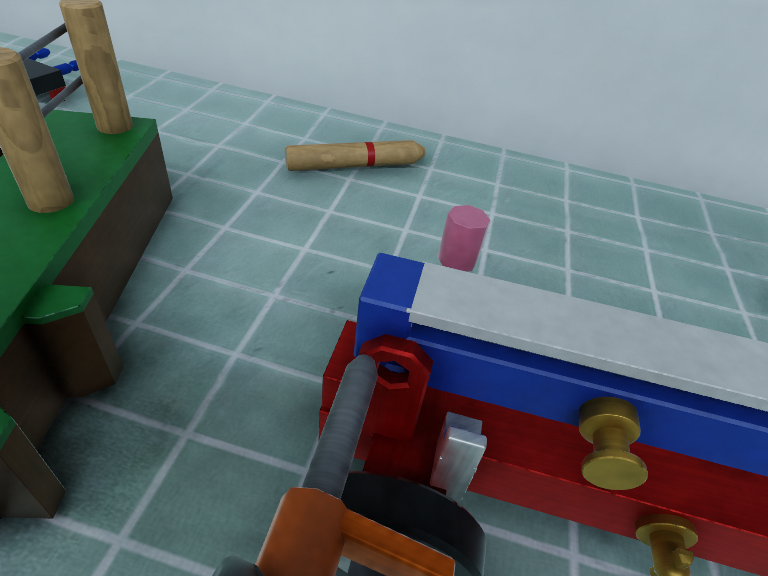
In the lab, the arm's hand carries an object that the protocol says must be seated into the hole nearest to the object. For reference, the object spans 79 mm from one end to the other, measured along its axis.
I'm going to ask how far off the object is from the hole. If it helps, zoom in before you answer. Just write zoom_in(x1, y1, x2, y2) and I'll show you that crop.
zoom_in(270, 280, 460, 470)
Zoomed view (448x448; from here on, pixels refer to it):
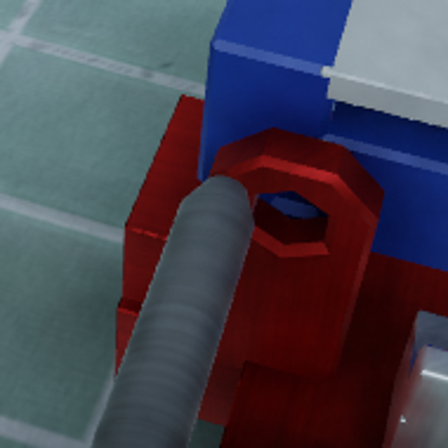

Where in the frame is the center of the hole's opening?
(287, 225)

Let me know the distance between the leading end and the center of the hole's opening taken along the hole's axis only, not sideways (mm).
2.6 mm

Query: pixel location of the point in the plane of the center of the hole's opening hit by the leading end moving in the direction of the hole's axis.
(233, 170)

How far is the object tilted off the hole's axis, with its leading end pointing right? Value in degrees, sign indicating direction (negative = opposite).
-1

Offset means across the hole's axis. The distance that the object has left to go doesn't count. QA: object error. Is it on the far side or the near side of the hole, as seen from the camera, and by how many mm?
Near side, 6.0 mm

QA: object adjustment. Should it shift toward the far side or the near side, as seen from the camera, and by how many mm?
Far side, 6.0 mm

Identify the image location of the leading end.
(226, 188)

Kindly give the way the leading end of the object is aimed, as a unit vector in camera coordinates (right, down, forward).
[0.23, -0.64, 0.74]
